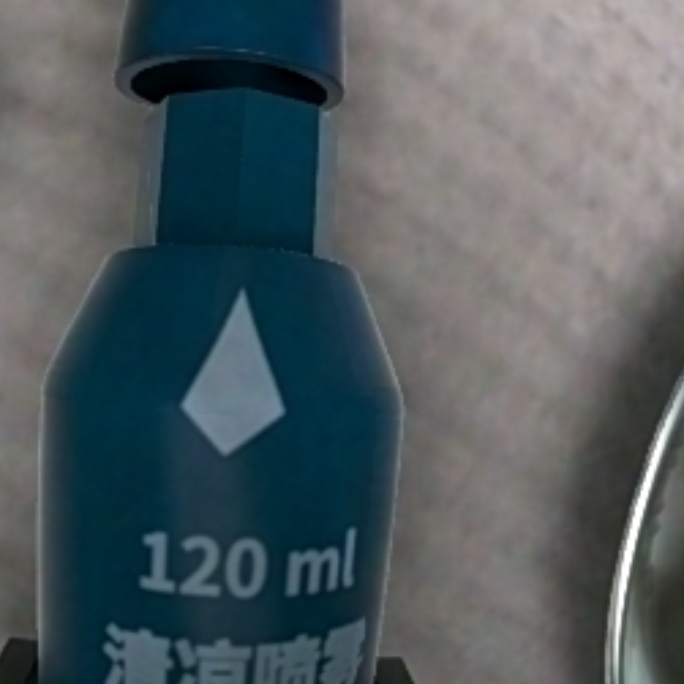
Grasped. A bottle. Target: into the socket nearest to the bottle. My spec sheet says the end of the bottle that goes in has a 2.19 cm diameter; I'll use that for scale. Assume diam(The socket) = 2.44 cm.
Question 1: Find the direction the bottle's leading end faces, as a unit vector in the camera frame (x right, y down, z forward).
[0.07, -0.99, -0.08]
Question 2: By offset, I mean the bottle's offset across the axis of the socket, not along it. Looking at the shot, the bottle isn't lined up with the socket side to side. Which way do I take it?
Left
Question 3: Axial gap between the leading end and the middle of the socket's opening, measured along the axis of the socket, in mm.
5 mm
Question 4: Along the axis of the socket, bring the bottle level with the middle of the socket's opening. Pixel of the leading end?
(244, 86)
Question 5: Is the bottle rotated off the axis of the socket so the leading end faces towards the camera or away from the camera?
Away
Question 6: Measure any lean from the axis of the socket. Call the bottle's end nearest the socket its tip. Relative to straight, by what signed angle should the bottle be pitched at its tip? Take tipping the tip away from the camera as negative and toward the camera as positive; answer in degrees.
+6°
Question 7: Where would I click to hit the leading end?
(241, 124)
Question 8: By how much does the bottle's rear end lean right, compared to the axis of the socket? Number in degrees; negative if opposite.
0
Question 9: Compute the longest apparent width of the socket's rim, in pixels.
197 px
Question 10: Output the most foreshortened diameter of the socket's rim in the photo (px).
57 px
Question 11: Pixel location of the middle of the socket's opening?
(228, 91)
